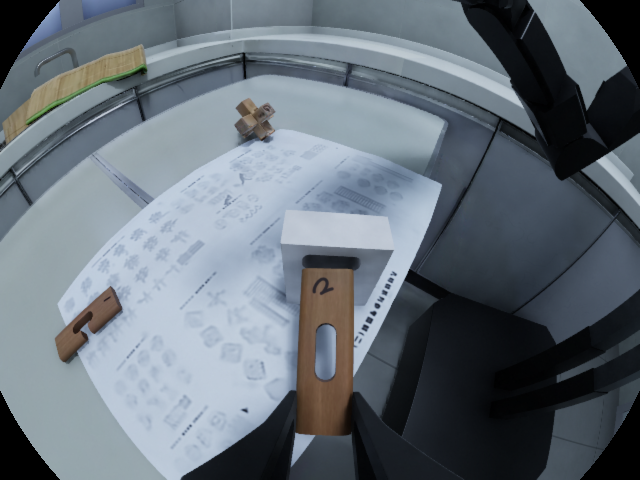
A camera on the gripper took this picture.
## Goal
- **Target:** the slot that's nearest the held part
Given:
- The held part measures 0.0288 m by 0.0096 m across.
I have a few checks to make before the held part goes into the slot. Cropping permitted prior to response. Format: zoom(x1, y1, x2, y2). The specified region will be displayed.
zoom(140, 190, 430, 480)
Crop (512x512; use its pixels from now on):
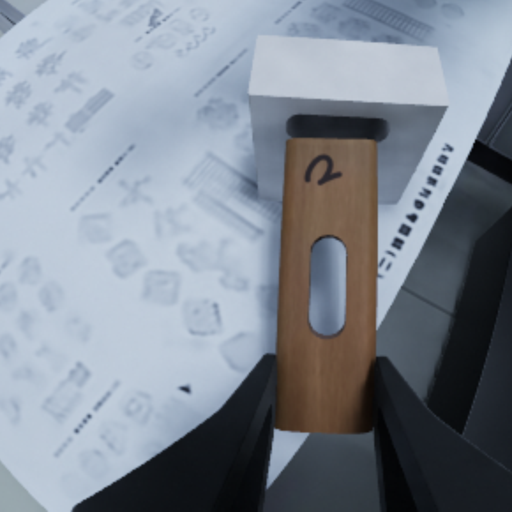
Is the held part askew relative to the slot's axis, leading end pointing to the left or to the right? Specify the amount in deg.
right, 1.1 deg
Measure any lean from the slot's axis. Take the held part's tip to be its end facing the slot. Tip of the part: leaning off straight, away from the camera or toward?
Toward
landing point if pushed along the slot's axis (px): [331, 129]
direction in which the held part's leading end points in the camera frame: [0.03, -0.91, 0.42]
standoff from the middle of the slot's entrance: 5 mm
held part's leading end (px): [331, 143]
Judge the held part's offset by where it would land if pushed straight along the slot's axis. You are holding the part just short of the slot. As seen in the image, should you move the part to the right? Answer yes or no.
Yes
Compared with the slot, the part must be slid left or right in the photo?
Right
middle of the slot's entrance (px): [338, 129]
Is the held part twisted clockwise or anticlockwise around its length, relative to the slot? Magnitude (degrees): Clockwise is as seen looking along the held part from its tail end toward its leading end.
anticlockwise, 5.5 deg
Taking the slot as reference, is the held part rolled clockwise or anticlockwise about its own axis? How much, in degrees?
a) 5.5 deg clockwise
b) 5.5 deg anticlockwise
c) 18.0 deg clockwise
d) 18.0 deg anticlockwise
b
